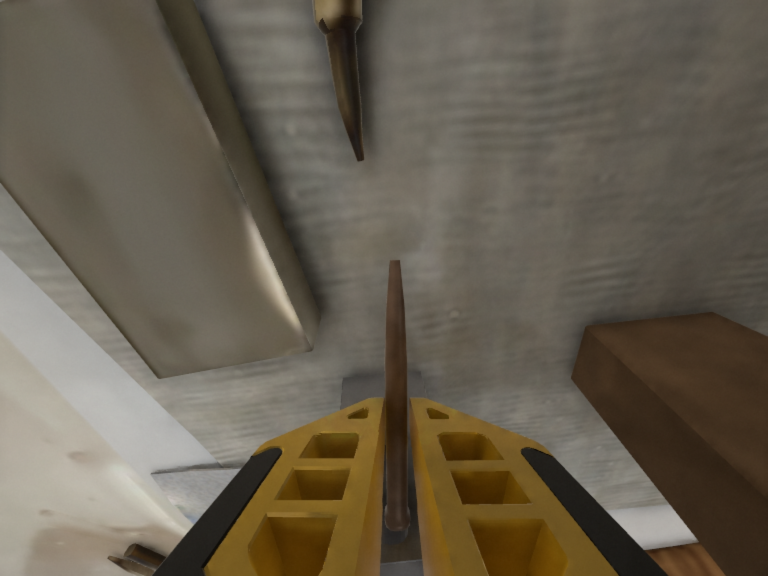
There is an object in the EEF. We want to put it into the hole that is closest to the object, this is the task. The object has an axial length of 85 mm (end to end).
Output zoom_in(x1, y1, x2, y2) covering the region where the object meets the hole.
zoom_in(330, 416, 490, 576)
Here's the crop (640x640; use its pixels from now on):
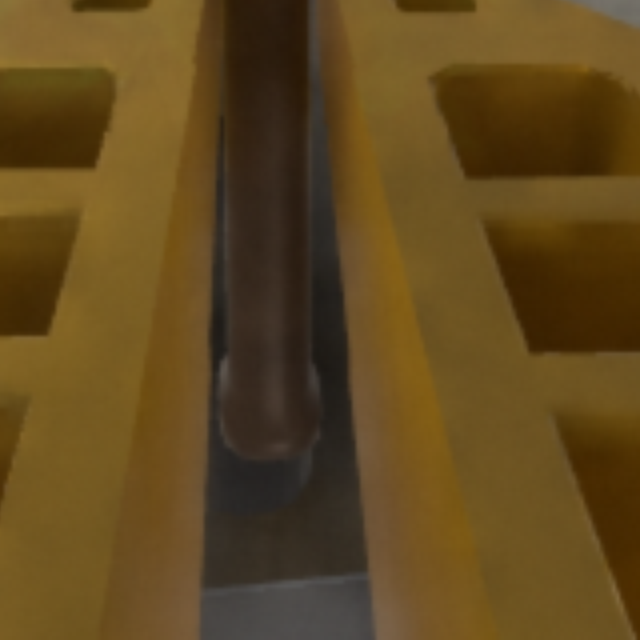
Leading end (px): (269, 420)
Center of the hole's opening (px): (248, 436)
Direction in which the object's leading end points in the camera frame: [0.02, 0.98, 0.18]
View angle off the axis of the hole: 21°
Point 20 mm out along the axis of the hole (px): (239, 308)
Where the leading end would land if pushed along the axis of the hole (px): (269, 431)
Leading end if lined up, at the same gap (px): (247, 424)
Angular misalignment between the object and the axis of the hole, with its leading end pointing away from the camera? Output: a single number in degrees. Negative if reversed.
-19
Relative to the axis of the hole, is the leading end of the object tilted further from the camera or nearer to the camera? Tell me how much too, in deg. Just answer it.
Nearer, 19°
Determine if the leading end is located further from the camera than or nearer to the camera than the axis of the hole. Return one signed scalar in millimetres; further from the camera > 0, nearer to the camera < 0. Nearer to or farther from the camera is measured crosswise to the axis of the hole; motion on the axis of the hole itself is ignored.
0
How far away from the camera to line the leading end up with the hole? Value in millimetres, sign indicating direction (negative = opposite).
0
